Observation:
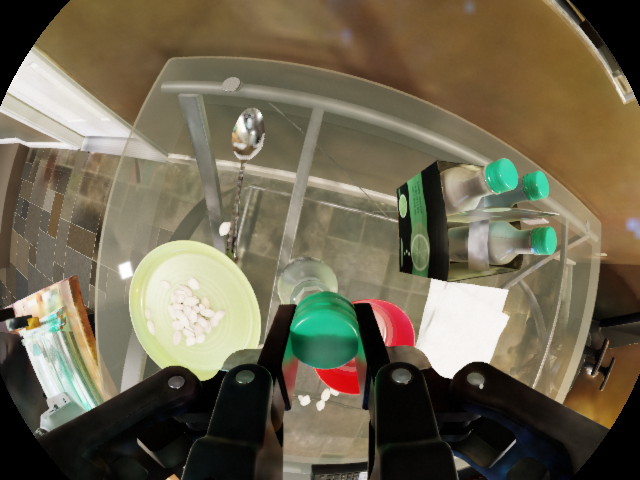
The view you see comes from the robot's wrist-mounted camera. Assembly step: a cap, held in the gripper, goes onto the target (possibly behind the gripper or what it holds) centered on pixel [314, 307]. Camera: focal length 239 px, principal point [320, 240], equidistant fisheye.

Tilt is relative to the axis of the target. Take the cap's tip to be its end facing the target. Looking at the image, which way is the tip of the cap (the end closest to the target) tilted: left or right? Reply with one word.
right
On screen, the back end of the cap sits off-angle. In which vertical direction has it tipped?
Down
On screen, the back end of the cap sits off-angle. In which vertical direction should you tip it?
Up
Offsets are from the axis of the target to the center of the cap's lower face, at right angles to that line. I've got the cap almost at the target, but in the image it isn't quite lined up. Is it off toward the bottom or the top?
top
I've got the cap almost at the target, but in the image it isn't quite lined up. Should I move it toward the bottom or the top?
bottom
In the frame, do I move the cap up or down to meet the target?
down
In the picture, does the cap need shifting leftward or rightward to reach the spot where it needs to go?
It needs shifting leftward.
